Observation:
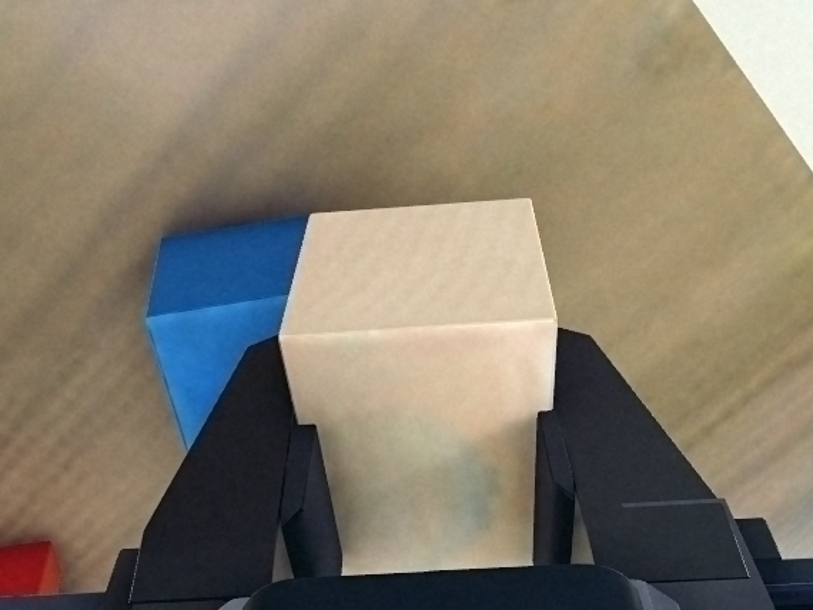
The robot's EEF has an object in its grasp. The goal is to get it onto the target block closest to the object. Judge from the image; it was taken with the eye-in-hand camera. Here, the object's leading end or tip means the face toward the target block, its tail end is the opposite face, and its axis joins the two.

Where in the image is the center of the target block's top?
[271, 444]

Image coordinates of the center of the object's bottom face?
[432, 377]

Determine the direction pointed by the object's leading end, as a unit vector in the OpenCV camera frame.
[0.02, -0.61, 0.79]

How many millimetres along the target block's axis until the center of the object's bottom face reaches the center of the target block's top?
10 mm

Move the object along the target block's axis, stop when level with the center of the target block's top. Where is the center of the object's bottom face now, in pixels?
[420, 344]

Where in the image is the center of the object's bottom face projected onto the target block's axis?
[273, 481]

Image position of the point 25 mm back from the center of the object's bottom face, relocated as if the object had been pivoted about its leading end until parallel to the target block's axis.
[471, 487]

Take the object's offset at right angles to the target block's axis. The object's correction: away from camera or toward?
Away from the camera.

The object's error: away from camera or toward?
Toward the camera.

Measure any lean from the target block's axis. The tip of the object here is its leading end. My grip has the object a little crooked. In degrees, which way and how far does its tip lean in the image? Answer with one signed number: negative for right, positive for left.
-11°

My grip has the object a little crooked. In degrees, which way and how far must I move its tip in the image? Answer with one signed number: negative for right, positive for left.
11°
